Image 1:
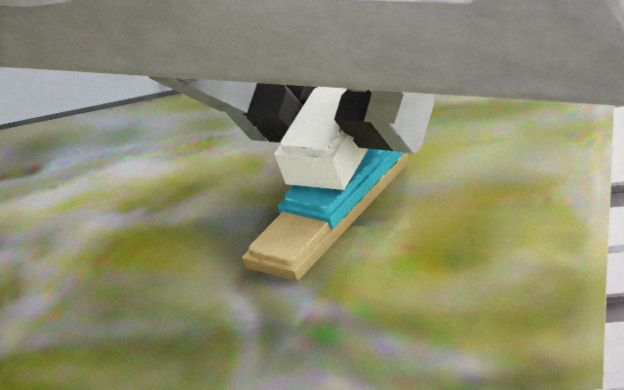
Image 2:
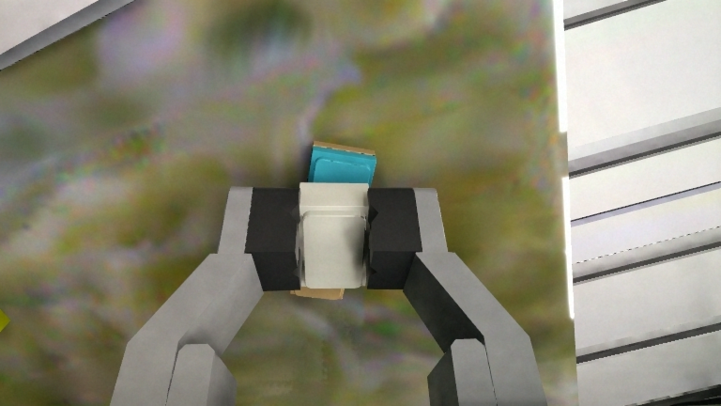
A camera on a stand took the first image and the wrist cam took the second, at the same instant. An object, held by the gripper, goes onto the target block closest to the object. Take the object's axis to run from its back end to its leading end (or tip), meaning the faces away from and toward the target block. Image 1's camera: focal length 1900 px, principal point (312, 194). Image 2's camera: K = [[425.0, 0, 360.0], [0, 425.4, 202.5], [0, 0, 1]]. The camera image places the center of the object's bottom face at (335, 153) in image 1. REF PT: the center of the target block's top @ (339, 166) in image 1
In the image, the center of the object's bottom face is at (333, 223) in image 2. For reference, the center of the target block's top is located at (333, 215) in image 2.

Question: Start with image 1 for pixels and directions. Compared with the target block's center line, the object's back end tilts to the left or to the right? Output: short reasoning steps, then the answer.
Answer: Leading end at (335, 153)
10 mm back along its center line: (323, 121)
If it were straight, that would be at (325, 119)
The difference has a component of 2.4 px to the left
At about 4.28 px/mm, that's 2.4 / 4.28 = 0.6 mm
Its back end leans asin(0.6 / 10) = 3° that way, so its leading end points to the right
Final answer: left

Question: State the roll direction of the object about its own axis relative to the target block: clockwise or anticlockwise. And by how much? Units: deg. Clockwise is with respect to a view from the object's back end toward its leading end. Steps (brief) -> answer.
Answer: Across its leading end, its midline runs from (306, 151) to (364, 156)
Matched to the target block, that would run from (308, 147) to (362, 159)
So it's rolled about 9° anticlockwise
Final answer: anticlockwise, 9°

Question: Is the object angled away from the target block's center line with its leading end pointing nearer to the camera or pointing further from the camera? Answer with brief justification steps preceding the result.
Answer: If it were straight, the object would be seen about 57° from end-on
It's seen about 52° from end-on
Its back end leans 57 - 52 = 5° nearer to the camera, so its leading end points further from the camera
Final answer: further
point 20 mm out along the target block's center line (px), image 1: (319, 97)
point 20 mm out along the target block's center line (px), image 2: (334, 263)
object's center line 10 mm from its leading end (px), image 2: (333, 250)
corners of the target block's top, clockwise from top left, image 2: (315, 157), (372, 166), (349, 265), (299, 259)
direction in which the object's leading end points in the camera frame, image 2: [-0.05, -0.56, 0.82]
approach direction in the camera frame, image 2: [-0.06, -0.48, 0.87]
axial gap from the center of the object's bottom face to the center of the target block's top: 3.8 mm
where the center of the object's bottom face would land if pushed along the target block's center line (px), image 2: (333, 215)
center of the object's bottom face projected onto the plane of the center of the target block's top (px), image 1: (338, 166)

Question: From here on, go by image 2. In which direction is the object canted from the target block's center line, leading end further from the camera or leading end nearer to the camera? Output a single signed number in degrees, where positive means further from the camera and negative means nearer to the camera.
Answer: -5

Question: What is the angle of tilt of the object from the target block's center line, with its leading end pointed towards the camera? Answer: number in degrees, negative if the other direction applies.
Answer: 5
